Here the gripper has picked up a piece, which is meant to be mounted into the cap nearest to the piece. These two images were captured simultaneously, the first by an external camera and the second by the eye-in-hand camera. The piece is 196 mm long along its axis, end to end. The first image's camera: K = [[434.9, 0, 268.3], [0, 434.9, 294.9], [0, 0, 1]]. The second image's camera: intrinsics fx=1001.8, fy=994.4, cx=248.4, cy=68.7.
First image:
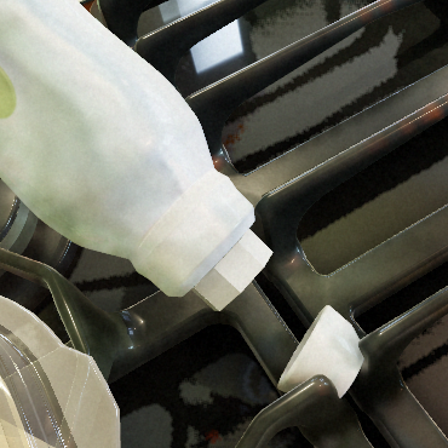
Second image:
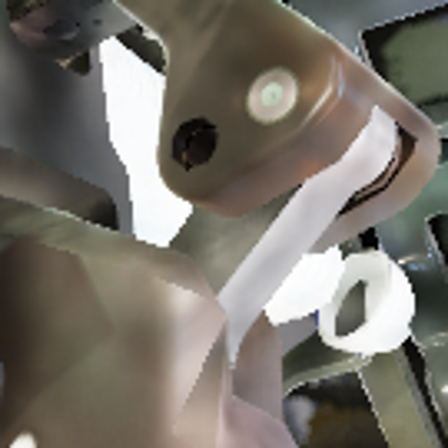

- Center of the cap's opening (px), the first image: (301,345)
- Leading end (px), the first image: (243,281)
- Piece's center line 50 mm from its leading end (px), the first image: (118,164)
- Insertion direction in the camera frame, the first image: [0.85, 0.52, -0.06]
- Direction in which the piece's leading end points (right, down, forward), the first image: [0.71, 0.68, 0.19]
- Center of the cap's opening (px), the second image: (351,295)
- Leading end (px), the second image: (304,271)
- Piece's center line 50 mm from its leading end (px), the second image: (191,212)
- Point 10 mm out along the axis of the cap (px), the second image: (327,280)
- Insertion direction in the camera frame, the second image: [0.75, 0.53, 0.40]
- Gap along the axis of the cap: 26.2 mm
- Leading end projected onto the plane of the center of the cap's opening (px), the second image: (369,311)
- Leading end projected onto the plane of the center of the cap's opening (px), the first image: (315,325)
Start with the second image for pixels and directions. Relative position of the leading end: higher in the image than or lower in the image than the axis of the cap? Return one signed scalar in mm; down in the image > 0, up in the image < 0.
1.3
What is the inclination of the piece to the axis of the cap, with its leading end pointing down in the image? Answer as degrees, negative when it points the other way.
-3
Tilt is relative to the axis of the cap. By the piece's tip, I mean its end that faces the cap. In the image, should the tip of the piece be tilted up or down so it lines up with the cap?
down
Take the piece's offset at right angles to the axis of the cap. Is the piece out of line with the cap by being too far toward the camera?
Yes
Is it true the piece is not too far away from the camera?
Yes
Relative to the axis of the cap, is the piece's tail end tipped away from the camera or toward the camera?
Toward
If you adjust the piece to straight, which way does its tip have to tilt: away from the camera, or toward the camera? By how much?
Toward the camera, 19 degrees
